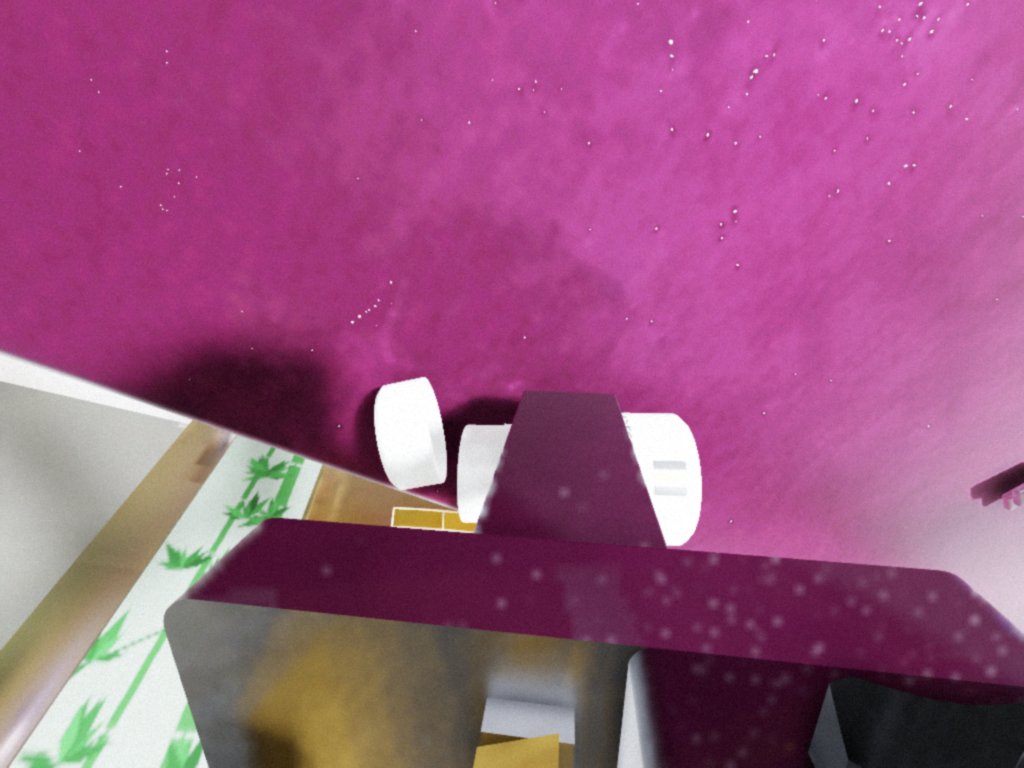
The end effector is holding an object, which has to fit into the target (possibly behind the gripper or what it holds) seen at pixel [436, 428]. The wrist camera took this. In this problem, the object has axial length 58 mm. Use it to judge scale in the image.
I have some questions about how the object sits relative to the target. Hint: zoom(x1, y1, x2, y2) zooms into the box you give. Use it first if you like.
zoom(350, 280, 710, 640)
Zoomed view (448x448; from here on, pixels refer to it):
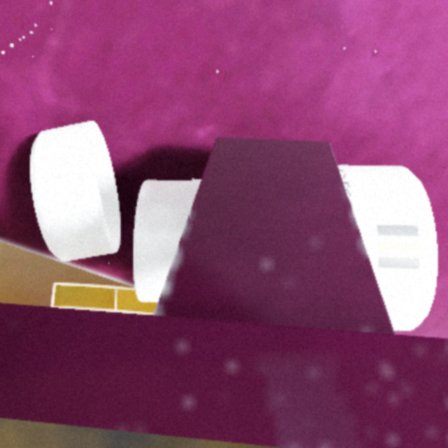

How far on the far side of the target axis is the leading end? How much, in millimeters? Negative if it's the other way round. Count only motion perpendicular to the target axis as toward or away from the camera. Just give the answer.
-7.2

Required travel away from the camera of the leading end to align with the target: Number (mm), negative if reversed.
7.2

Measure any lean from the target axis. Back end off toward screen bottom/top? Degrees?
Toward screen bottom, 12°

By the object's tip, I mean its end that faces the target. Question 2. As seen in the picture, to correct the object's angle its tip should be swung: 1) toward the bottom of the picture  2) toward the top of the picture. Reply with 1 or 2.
1

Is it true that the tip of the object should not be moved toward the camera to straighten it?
No

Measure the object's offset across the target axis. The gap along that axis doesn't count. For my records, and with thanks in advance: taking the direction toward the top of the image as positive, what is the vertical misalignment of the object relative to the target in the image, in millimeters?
-13.5 mm

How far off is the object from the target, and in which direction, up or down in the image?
13.5 mm down
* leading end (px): (143, 239)
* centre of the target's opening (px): (107, 185)
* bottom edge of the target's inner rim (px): (117, 241)
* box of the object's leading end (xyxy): [132, 180, 151, 301]
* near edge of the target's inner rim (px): (97, 183)
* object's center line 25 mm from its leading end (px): (257, 242)
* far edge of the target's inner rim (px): (115, 186)
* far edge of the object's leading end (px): (151, 235)
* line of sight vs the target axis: 81°
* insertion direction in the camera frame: [-0.98, 0.19, -0.03]
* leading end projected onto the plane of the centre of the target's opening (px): (112, 245)
